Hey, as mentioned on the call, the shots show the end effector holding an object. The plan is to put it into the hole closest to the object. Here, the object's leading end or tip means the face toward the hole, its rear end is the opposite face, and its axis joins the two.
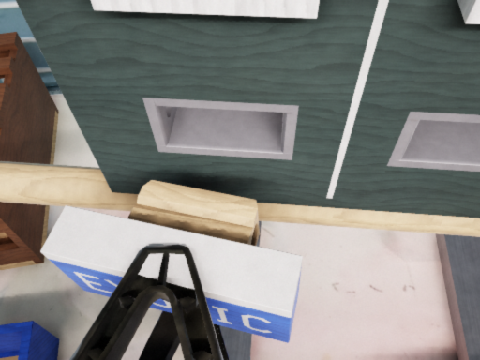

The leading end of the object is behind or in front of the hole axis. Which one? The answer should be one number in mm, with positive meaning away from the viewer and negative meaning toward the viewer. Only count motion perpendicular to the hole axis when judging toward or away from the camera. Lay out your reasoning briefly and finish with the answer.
Leading end at (205, 200), hole at (222, 130)
Gap along the axis ≈ 19.3 mm
Pushed straight in, it lands at (213, 156)
Its miss has a component of 27.4 px away from the viewer
Scale that way ≈ 1.74 px/mm
Offset = 27.4 / 1.74 = 15.7 mm
Answer: 15.7
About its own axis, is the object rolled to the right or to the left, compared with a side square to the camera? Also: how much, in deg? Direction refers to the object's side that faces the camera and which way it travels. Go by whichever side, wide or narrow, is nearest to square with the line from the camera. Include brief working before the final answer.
Across its leading end, its midline runs from (155, 190) to (259, 210)
Square to the camera, that would run from (153, 182) to (257, 218)
So it's rolled about 18° to the left
Answer: Left, 18°
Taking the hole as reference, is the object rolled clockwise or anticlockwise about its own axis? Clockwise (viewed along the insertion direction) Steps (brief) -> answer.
Across its leading end, its midline runs from (155, 190) to (259, 210)
Matched to the hole, that would run from (154, 189) to (259, 212)
So it's rolled about 3° anticlockwise
Answer: Anticlockwise
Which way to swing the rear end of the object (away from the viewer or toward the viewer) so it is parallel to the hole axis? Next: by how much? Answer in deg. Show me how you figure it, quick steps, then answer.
If it were straight, the object would be seen about 59° from end-on
It's seen about 63° from end-on
Its rear end leans 63 - 59 = 4° away from the viewer, so its leading end points toward the viewer
Answer: Toward, 4°
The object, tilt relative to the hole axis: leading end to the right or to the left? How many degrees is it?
Right, 9°
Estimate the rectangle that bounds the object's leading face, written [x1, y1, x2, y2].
[149, 178, 259, 222]
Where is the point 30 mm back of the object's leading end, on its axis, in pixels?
(177, 281)
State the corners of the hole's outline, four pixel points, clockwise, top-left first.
(156, 106), (285, 113), (282, 152), (167, 145)
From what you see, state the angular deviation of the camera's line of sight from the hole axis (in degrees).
50°
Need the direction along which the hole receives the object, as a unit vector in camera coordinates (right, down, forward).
[0.10, -0.82, 0.56]
